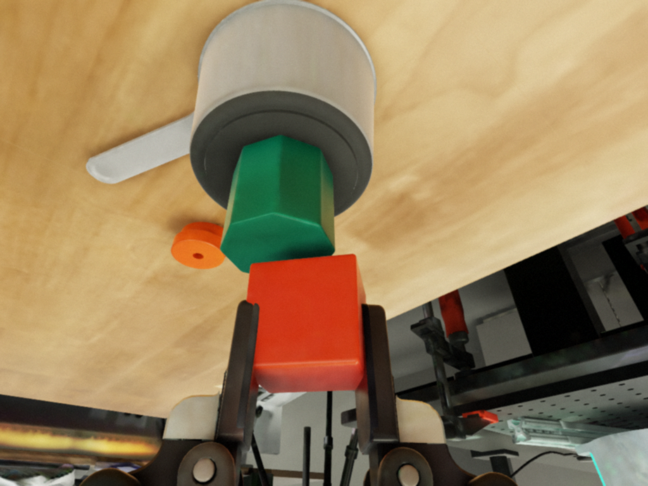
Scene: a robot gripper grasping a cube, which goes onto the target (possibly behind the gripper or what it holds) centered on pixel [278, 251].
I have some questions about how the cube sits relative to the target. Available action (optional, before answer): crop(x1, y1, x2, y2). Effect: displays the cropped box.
crop(60, 90, 420, 450)
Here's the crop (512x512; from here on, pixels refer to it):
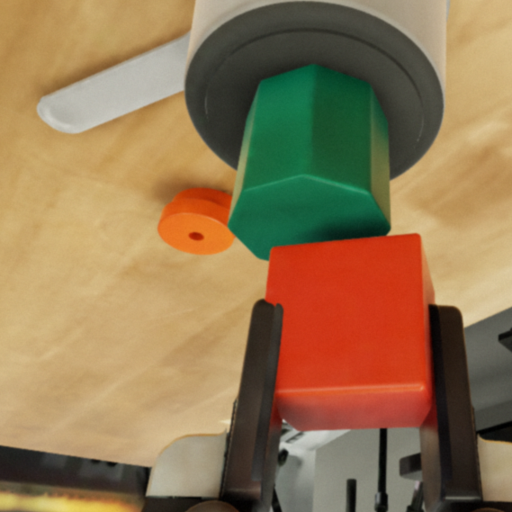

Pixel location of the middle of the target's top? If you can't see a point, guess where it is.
(309, 229)

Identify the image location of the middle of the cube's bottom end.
(357, 268)

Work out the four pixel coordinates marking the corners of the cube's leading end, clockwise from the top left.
(268, 243), (421, 229), (434, 290), (306, 300)

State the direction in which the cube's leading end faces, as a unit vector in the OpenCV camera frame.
[0.01, -0.83, 0.56]

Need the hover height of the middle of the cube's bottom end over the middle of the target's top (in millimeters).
10.8

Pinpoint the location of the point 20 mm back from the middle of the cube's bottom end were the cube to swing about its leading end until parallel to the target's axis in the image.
(356, 349)

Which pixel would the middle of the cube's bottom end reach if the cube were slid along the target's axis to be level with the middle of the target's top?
(358, 230)

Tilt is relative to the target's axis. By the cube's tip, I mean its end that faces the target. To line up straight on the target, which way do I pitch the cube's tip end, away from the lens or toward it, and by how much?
Away from the lens, 2°

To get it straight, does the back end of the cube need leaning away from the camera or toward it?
Toward the camera

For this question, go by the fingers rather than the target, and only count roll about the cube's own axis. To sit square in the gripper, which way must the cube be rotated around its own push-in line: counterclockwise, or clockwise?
It must be rotated clockwise, by 15 degrees.

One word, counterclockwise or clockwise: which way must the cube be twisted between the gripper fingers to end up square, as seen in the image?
clockwise

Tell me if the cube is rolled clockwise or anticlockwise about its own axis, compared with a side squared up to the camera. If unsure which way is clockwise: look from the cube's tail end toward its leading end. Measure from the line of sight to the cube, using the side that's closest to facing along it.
anticlockwise
